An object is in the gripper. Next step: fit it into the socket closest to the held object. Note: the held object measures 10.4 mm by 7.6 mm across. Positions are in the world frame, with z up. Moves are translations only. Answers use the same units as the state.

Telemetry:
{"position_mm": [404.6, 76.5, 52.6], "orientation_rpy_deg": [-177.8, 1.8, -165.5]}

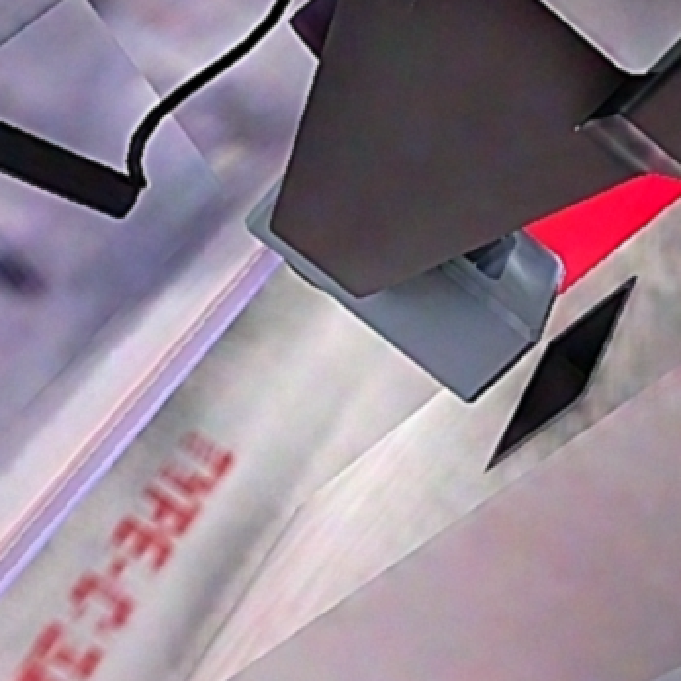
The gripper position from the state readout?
[404.6, 76.5, 52.6]
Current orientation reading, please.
[-177.8, 1.8, -165.5]
